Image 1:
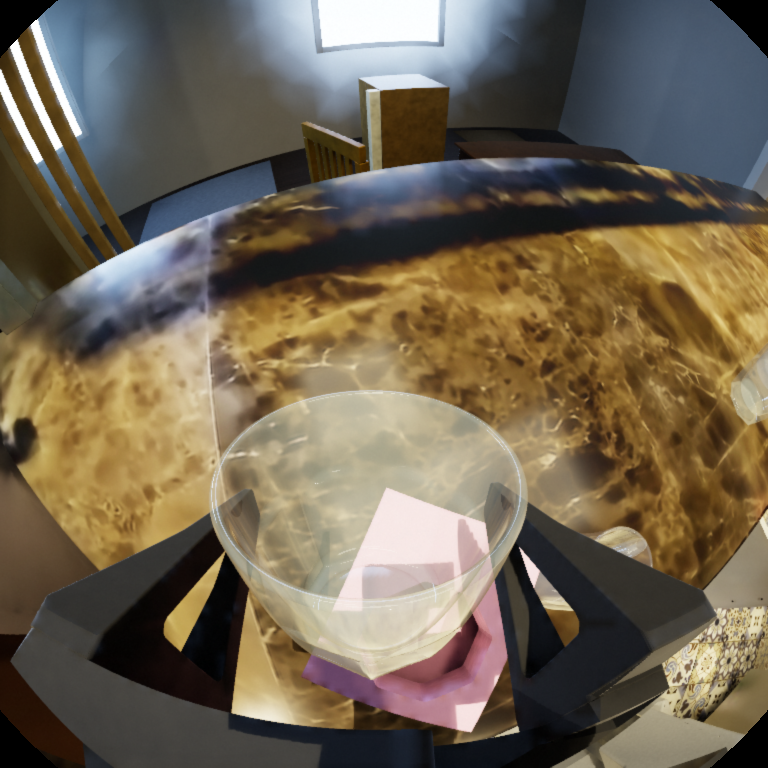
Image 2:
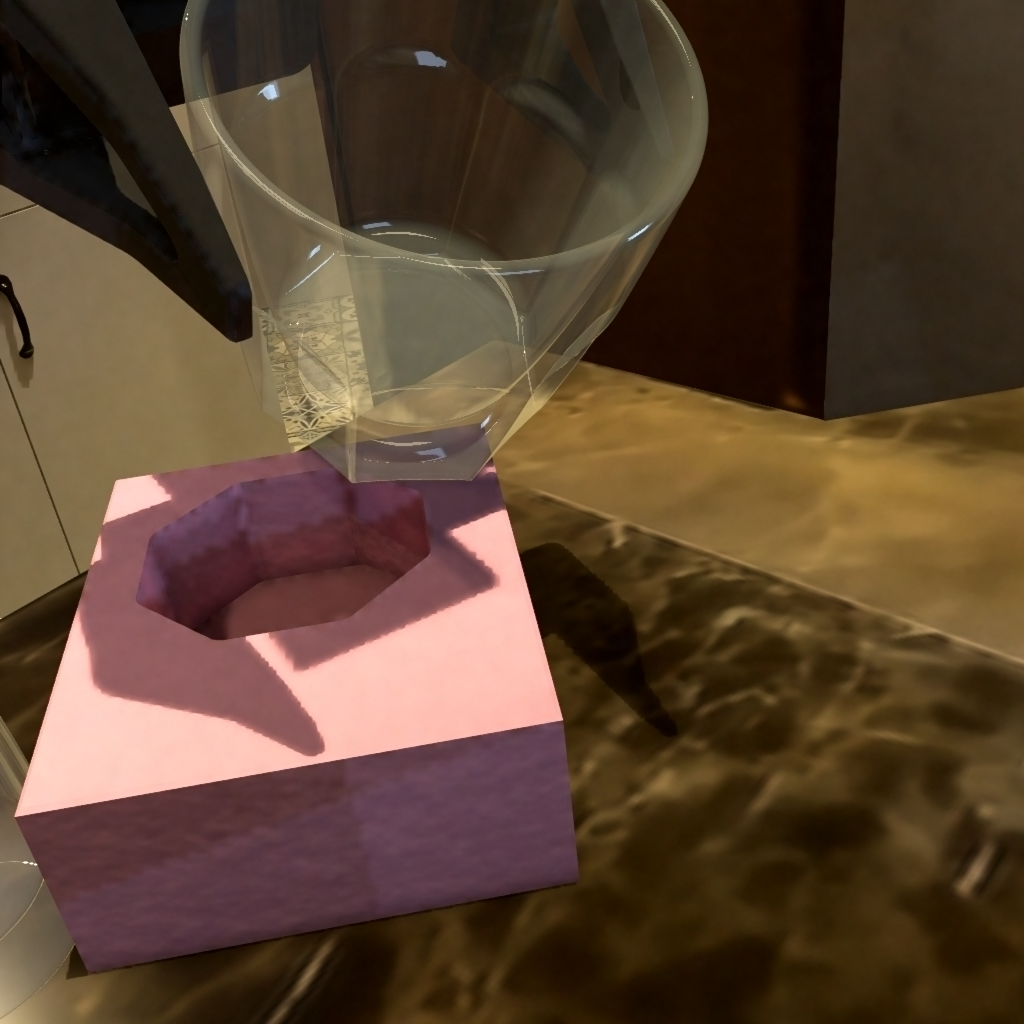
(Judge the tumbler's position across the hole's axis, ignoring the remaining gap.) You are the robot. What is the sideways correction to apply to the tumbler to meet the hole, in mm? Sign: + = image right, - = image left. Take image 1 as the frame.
+26 mm
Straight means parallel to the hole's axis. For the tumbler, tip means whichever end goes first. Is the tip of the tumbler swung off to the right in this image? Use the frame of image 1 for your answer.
No.
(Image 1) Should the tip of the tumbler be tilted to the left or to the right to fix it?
The tip should be tilted to the right.
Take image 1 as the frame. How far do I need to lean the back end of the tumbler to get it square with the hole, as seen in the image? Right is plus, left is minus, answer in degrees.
-2°
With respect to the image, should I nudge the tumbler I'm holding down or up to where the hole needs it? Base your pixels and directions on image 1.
down
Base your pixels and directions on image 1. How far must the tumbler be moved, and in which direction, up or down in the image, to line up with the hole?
29 mm down
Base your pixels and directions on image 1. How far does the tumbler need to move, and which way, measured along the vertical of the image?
29 mm toward the bottom
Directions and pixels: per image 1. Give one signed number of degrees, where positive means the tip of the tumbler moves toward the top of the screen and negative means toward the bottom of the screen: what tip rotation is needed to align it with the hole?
35
